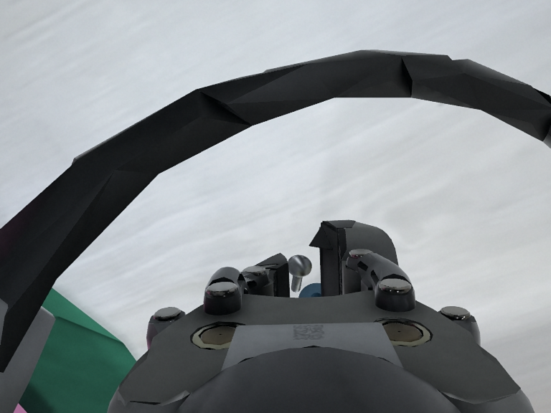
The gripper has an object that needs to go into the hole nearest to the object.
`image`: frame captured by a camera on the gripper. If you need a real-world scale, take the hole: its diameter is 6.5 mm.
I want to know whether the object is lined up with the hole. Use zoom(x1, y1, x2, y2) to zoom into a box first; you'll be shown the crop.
zoom(250, 220, 350, 320)
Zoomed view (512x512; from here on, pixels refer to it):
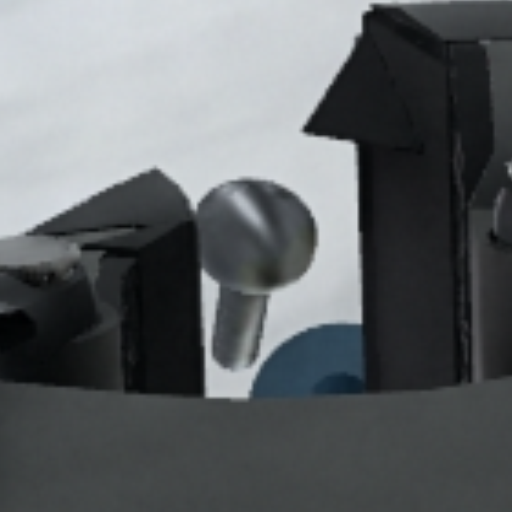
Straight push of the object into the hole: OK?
No. Swing the object's back end 12 degrees left and 4 degrees away from the camera, pivoting on its leading end. Move the object 9.5 mm right and 1.5 mm away from the camera. Then guide it straight in.
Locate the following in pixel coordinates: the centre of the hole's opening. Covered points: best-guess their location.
(339, 400)
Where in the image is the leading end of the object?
(234, 352)
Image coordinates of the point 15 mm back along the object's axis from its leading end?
(247, 268)
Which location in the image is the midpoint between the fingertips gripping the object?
(257, 280)
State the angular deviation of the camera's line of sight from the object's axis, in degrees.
31
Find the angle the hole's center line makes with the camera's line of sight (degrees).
32
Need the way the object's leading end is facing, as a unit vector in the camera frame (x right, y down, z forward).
[-0.05, 0.68, 0.74]
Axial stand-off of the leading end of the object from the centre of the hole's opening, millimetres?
14.8 mm
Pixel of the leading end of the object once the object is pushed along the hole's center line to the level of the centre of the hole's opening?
(253, 431)
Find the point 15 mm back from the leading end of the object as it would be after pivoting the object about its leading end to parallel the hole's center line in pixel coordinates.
(212, 263)
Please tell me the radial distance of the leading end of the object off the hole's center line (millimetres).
9.6
